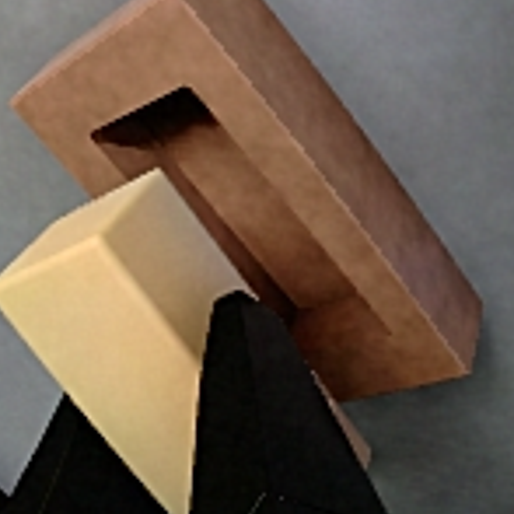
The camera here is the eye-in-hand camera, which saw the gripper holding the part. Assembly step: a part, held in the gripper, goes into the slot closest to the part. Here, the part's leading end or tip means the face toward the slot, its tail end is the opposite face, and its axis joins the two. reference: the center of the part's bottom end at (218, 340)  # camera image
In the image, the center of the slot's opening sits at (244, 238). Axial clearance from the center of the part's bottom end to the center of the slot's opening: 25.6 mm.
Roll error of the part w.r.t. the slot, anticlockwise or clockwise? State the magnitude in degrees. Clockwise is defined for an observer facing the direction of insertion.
1° anticlockwise
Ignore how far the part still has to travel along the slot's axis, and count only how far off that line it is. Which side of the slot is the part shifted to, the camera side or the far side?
The camera side, 4.0 mm.
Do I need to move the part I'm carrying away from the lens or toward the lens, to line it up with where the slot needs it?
I need to move it away from the lens.
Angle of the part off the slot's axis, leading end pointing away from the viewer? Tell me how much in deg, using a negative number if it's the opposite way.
+14
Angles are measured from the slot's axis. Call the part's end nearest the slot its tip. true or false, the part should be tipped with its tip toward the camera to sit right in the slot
true
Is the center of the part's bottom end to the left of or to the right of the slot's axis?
Right
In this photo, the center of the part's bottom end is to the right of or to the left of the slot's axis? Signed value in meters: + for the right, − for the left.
+0.0039
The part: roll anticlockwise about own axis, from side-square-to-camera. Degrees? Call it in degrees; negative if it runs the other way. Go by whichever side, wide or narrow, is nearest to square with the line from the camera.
-32
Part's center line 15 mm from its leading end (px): (185, 400)
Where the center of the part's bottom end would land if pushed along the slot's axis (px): (270, 234)
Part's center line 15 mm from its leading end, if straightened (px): (180, 414)
